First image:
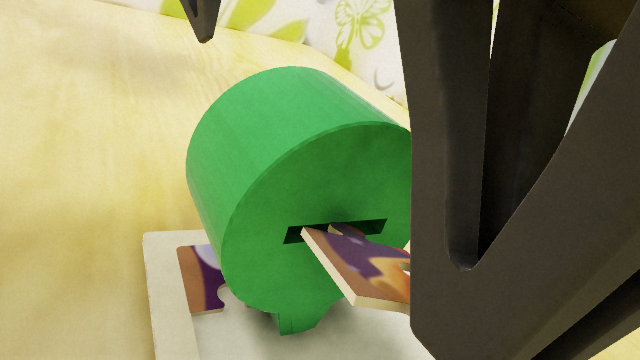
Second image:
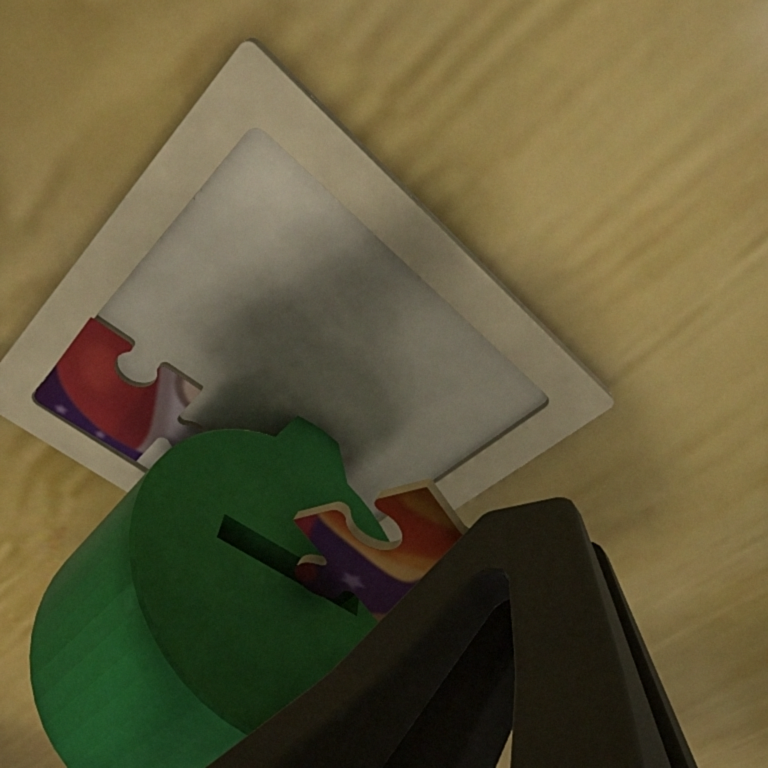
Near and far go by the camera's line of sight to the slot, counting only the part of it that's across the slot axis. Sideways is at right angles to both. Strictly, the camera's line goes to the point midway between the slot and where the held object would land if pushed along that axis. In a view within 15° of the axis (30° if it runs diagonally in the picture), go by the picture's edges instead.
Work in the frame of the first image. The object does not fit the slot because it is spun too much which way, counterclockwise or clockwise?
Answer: clockwise

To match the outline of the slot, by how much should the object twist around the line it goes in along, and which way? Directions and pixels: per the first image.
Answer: Anticlockwise, 11°.

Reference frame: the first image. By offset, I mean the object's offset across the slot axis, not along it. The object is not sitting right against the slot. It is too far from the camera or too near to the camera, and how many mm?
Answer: Too near to the camera, by 3.3 mm.

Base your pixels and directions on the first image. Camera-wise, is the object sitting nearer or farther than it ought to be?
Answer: nearer

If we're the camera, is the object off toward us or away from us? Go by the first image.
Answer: toward us

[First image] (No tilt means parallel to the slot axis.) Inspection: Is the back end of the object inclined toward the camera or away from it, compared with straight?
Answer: The back end is inclined 20° toward the camera.
